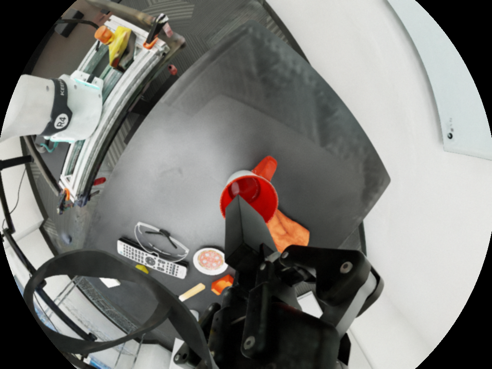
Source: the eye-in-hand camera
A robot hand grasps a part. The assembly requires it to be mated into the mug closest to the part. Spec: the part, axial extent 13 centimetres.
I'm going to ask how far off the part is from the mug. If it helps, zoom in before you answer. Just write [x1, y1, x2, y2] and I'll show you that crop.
[150, 140, 320, 310]
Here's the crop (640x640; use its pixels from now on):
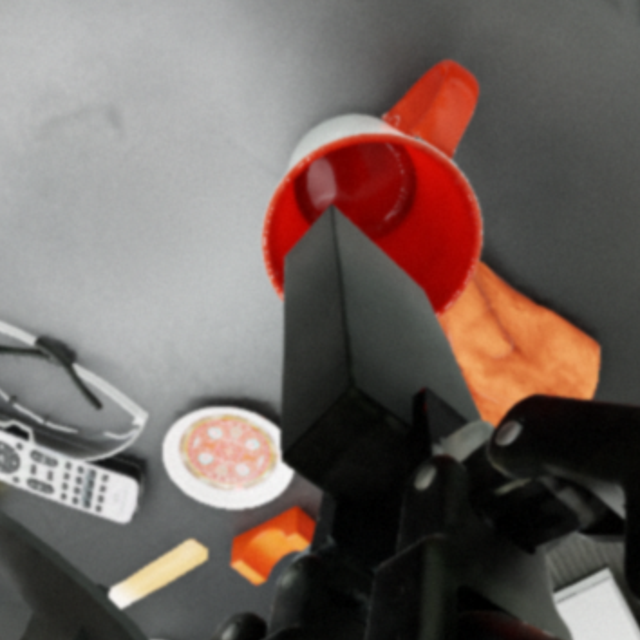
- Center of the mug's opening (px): (374, 244)
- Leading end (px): (355, 272)
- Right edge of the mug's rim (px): (474, 217)
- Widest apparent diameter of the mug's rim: 207 px
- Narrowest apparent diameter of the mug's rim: 193 px
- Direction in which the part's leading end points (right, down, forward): [-0.09, -0.22, 0.97]
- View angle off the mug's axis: 20.4°
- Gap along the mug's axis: 3 mm
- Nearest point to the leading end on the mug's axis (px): (375, 246)
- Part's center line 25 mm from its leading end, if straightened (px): (360, 297)
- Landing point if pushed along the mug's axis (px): (354, 269)
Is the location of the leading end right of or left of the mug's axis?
Left
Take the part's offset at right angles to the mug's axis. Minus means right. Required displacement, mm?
-10 mm
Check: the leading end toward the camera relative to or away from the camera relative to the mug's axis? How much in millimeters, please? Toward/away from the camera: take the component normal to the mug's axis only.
8 mm away
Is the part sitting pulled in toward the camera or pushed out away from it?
Pushed out away from the camera, 8 mm.
